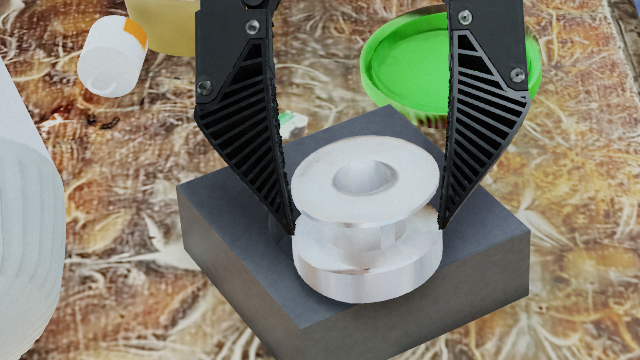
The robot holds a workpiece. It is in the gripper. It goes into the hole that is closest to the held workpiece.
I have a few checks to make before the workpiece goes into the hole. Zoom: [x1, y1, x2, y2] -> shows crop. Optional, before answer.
[170, 10, 520, 360]
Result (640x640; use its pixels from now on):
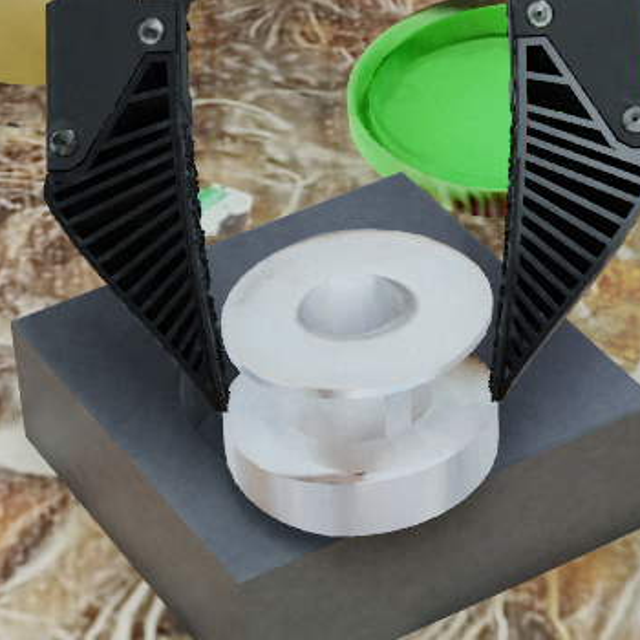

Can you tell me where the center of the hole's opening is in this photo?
(308, 387)

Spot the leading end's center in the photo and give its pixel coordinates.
(356, 446)

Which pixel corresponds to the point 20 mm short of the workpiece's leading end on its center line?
(352, 357)

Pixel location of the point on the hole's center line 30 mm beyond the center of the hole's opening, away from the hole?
(300, 263)

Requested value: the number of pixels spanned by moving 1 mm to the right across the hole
5.2

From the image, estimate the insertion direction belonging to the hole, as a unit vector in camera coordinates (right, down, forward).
[0.05, 0.79, 0.61]

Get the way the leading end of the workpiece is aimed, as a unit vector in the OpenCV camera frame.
[0.05, 0.83, 0.55]

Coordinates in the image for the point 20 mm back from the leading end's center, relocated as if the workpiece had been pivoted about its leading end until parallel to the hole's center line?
(352, 362)

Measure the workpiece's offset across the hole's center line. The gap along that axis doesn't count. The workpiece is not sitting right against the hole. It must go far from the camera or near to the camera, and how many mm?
Far from the camera, by 24.0 mm.

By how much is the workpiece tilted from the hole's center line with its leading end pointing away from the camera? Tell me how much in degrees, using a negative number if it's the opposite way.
-4

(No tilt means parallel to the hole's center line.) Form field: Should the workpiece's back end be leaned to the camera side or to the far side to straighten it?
The back end should be leaned 4° to the camera side.
